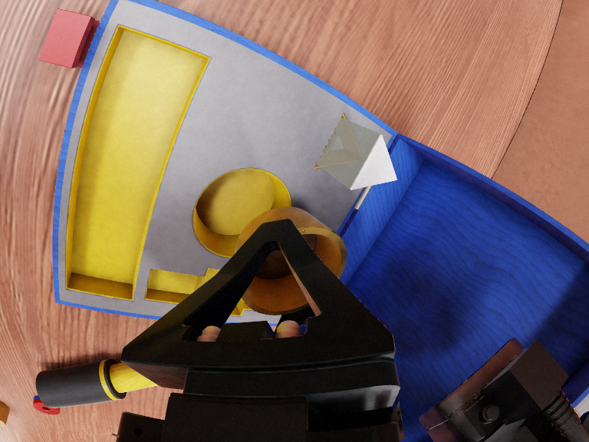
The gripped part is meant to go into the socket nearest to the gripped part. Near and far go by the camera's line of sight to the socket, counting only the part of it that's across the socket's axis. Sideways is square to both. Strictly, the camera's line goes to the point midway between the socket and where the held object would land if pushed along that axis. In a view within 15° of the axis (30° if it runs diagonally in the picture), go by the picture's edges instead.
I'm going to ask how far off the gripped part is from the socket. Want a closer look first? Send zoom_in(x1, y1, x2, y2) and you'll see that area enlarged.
zoom_in(130, 60, 390, 320)
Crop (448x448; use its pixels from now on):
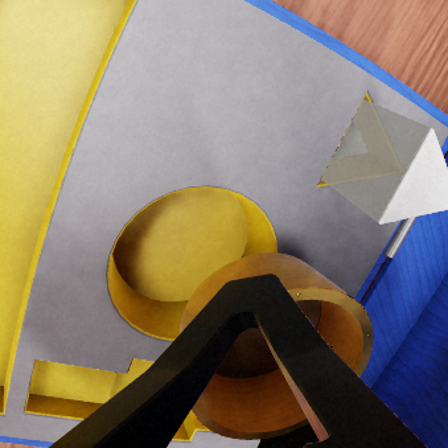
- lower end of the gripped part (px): (254, 320)
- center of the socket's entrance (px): (196, 270)
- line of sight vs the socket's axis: 34 degrees
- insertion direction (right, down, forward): [-0.40, -0.51, 0.76]
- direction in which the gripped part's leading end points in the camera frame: [-0.38, -0.52, 0.76]
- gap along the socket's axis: 17.6 mm
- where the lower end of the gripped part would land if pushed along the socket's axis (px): (237, 291)
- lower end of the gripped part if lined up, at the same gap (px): (211, 299)

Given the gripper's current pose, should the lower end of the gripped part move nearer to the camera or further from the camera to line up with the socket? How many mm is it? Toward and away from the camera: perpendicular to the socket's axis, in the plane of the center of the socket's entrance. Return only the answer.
16.1 mm nearer

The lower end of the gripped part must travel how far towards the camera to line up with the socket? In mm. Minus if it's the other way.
16.1
